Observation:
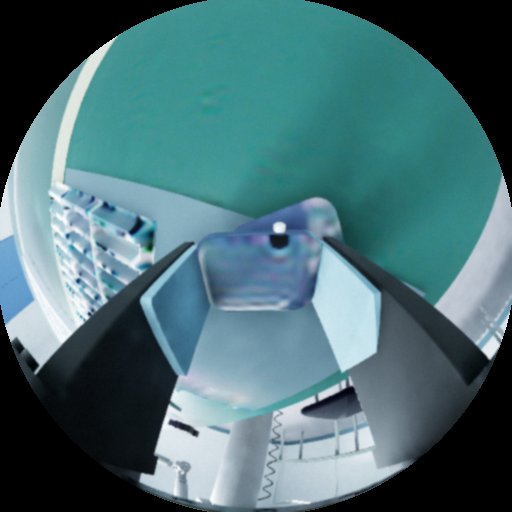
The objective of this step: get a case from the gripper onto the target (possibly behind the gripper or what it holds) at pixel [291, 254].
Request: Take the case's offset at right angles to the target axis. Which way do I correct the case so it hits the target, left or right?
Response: right
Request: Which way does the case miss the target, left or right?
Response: left
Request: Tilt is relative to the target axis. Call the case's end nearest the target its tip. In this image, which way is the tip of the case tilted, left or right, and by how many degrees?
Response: Left, 9.6 degrees
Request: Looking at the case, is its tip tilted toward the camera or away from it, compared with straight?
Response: toward
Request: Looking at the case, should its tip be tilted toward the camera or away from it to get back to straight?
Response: away
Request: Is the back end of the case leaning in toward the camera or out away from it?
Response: away
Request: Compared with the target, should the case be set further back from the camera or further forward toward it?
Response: Further forward
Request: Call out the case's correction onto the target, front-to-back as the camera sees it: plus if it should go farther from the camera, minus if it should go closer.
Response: -4 mm
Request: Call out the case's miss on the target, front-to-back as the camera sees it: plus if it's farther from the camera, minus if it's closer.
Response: +4 mm
